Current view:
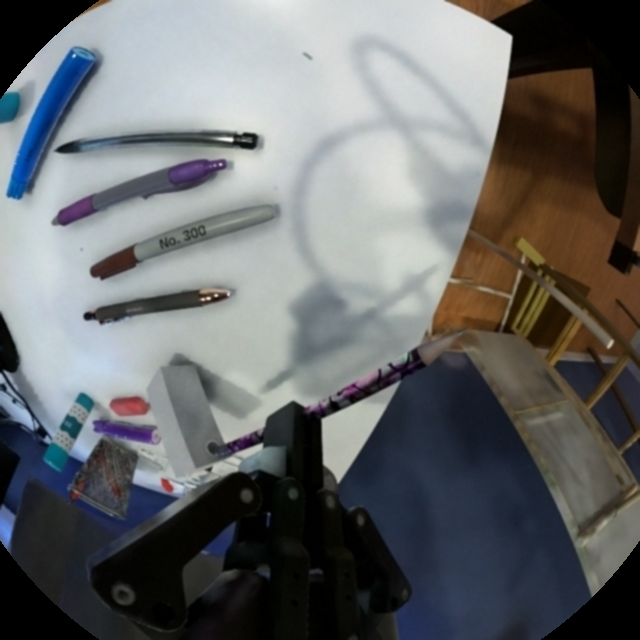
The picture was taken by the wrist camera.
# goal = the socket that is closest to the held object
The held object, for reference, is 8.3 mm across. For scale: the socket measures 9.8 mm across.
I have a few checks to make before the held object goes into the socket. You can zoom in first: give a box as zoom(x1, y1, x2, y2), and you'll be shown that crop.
zoom(160, 390, 260, 490)
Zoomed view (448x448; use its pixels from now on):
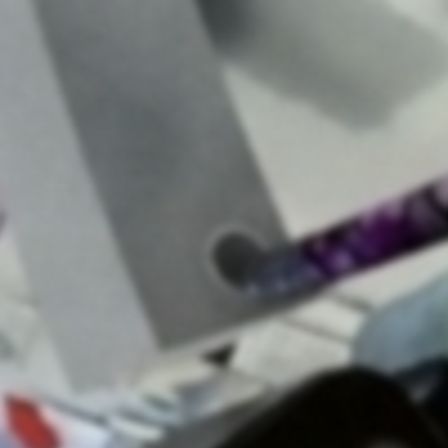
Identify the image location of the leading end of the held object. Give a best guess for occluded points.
[265, 280]
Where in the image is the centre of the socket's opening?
[240, 260]
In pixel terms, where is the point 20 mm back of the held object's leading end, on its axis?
[329, 256]
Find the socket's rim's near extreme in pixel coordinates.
[217, 272]
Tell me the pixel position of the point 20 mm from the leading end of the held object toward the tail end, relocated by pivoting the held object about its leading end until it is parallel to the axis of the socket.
[328, 245]
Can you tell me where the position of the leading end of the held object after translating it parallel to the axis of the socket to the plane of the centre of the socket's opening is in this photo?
[247, 290]
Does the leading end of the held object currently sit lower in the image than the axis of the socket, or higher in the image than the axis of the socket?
lower
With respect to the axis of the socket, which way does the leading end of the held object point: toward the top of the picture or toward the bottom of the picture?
up
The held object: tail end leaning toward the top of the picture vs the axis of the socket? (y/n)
no
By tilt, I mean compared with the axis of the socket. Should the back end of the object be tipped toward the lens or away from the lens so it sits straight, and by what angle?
Away from the lens, 3°
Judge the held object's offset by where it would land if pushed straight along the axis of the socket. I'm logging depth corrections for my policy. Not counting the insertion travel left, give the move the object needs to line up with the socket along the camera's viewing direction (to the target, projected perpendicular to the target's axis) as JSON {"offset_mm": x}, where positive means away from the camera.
{"offset_mm": 2}
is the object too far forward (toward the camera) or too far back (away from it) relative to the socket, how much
too far forward, 2 mm
